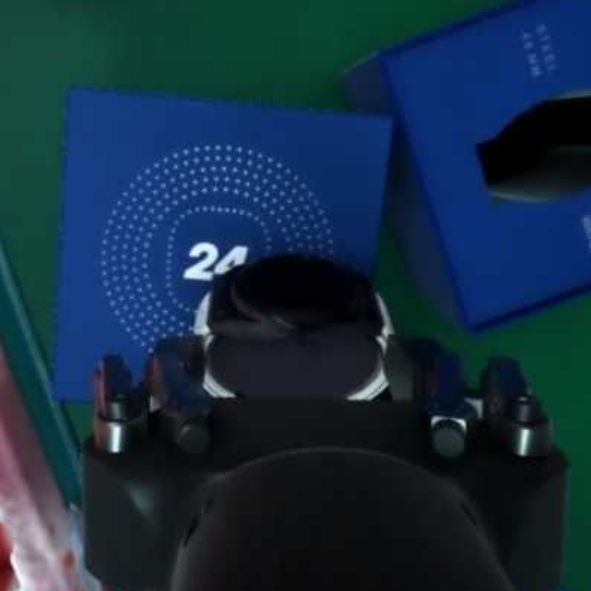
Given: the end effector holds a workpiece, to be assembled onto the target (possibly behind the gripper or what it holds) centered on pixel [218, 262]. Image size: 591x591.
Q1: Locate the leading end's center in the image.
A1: (291, 259)
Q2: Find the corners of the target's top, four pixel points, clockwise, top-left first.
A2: (66, 84), (395, 116), (356, 424), (49, 401)
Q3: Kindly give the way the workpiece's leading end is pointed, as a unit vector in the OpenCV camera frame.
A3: [0.03, -0.48, 0.88]
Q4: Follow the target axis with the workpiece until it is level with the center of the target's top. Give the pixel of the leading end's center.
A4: (288, 254)
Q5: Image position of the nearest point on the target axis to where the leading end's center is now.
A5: (218, 267)
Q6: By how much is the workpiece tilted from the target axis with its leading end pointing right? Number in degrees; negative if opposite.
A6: 4
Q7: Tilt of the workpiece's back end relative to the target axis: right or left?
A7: left
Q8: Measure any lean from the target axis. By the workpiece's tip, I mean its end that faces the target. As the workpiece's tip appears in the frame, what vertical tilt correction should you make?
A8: Tip tilted down
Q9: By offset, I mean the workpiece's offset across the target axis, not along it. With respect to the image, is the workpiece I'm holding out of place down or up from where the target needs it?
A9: up
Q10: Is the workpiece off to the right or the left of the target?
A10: It's off to the right.
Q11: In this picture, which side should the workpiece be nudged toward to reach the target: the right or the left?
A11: It should be nudged toward the left.
